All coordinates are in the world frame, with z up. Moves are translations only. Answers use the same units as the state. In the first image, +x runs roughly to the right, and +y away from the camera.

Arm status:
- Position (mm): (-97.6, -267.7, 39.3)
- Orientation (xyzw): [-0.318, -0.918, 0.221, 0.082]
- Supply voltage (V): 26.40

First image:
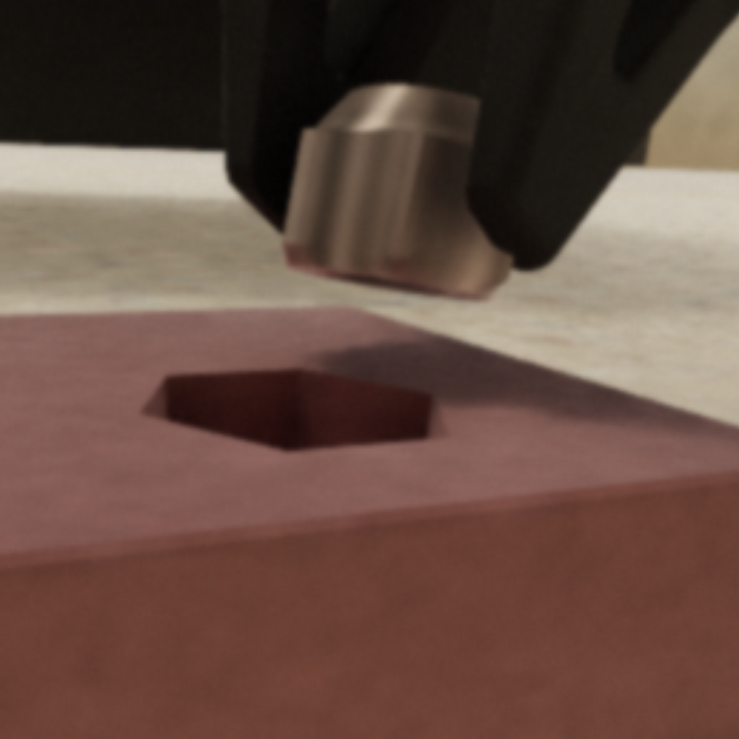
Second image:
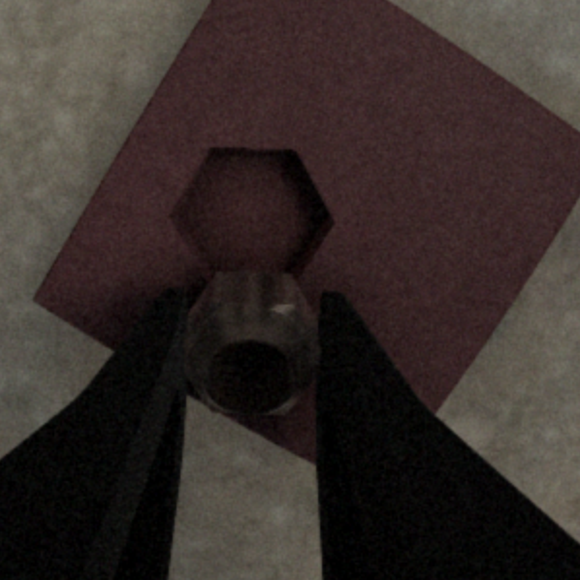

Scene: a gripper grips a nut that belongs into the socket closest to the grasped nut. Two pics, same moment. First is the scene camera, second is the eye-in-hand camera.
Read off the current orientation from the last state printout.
[-0.318, -0.918, 0.221, 0.082]
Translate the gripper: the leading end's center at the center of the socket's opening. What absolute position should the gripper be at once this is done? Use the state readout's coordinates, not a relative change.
(-106.6, -279.6, 30.9)
